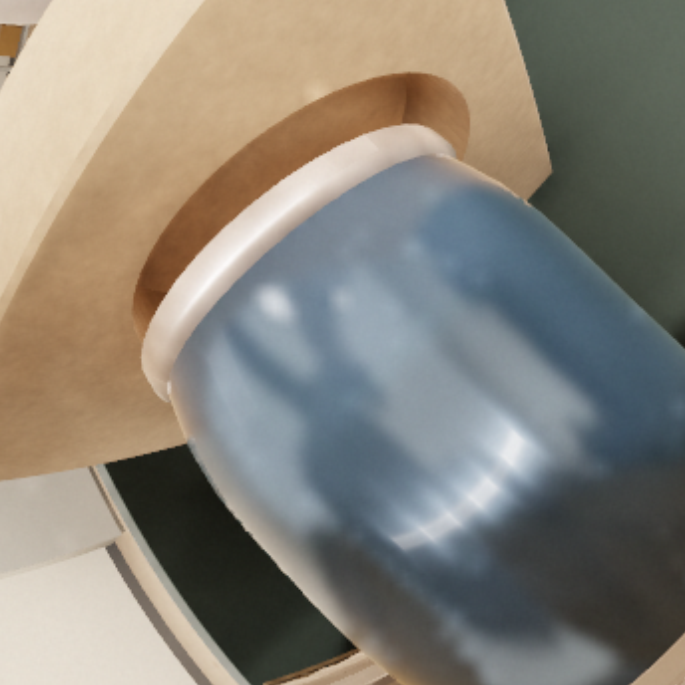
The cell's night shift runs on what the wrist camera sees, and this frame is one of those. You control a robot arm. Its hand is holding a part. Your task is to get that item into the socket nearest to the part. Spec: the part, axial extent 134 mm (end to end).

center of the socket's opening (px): (324, 245)
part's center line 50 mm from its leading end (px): (565, 537)
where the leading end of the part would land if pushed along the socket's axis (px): (300, 264)

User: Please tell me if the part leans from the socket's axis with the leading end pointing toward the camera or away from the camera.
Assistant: toward

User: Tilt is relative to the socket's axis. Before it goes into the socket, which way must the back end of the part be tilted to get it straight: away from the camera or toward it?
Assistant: The back end must be tilted 3° toward the camera.
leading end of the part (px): (309, 275)
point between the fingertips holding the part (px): (653, 560)
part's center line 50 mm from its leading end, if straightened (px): (550, 558)

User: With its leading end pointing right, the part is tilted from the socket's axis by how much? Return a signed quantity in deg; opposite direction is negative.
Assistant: -4

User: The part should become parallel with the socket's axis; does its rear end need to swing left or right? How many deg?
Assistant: left, 4 degrees

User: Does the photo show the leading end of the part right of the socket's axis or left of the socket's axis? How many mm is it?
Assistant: left, 4 mm

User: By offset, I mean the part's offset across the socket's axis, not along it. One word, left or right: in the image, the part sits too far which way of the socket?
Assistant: left
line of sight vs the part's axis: 71 degrees

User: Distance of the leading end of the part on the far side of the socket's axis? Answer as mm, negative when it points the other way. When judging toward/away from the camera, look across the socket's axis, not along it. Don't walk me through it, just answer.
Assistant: 0
